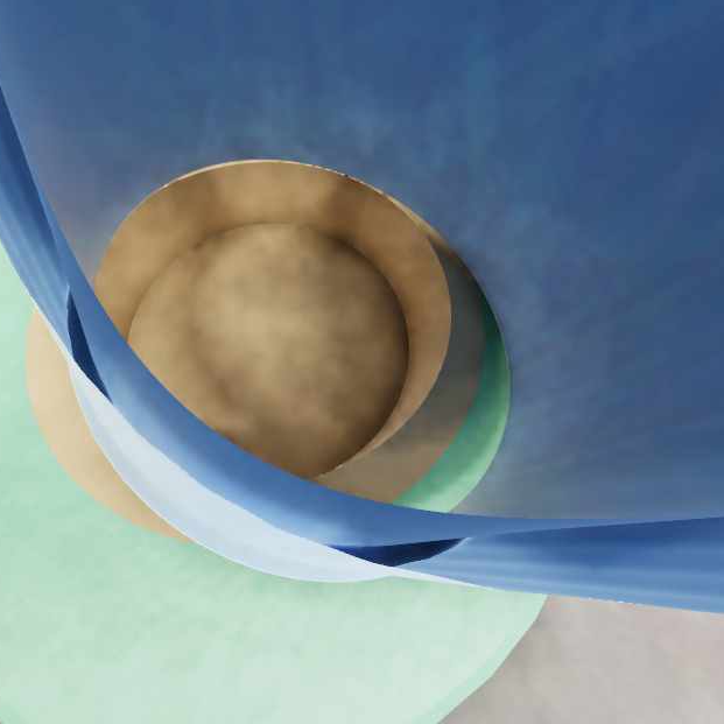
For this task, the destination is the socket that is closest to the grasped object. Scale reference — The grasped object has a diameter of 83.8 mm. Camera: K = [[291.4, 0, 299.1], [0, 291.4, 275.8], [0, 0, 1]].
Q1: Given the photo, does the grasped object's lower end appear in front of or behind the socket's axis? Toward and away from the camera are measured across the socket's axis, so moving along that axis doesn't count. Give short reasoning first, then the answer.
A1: Lower end at (326, 280), socket at (266, 266)
Gap along the axis ≈ 10.0 mm
Pushed straight in, it lands at (321, 305)
Its miss has a component of 37.1 px toward the viewer
Scale that way ≈ 3.49 px/mm
Offset = 37.1 / 3.49 = 10.6 mm
Final answer: In front

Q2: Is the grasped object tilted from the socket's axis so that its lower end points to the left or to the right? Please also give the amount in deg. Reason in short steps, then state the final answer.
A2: Lower end at (326, 280)
30 mm back along its center line: (408, 137)
If it were straight, that would be at (354, 131)
The difference has a component of 57.0 px to the right
At about 8.41 px/mm, that's 57.0 / 8.41 = 6.8 mm
Its top leans asin(6.8 / 30) = 13° that way, so its lower end points to the left
Final answer: Left, 13 degrees

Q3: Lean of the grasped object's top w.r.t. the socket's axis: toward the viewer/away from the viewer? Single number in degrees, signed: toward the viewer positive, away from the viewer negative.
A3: -1
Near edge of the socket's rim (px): (245, 487)
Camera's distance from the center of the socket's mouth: 7.3 cm
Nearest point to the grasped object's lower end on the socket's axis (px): (264, 238)
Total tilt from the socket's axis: 13 degrees
